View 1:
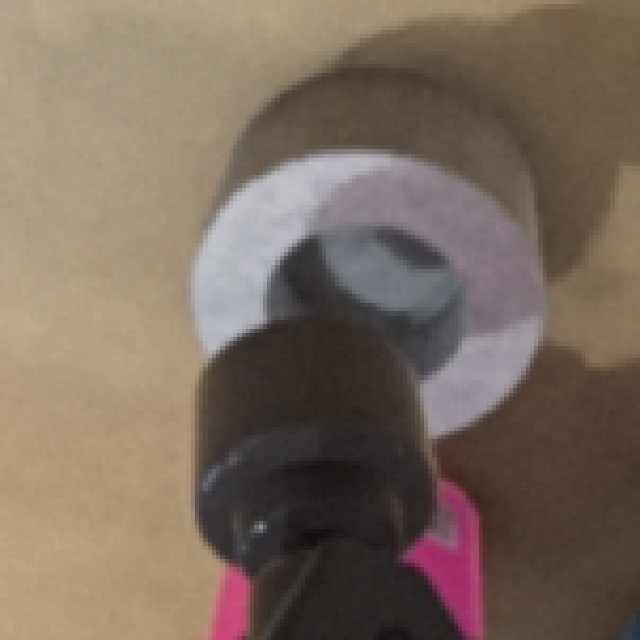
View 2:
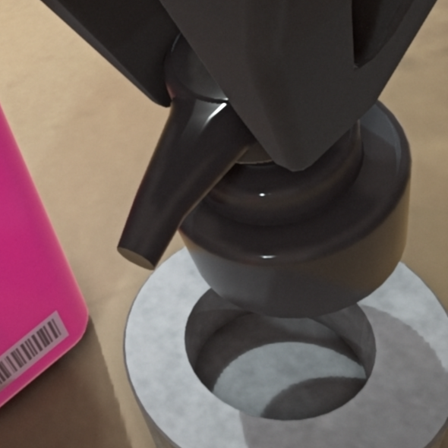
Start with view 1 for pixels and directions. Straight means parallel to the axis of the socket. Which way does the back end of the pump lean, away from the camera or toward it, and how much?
Away from the camera, 3 degrees.

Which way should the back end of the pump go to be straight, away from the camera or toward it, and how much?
Toward the camera, 3 degrees.

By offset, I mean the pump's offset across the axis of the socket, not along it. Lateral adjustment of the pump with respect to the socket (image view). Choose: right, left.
Right

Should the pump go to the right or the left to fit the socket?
It should go to the right.

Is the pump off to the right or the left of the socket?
It's off to the left.

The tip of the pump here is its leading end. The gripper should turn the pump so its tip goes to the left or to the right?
So the tip goes to the right.

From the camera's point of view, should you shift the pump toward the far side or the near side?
The far side

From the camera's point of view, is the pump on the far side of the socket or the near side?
The near side

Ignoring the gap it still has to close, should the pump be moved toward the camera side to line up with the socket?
No
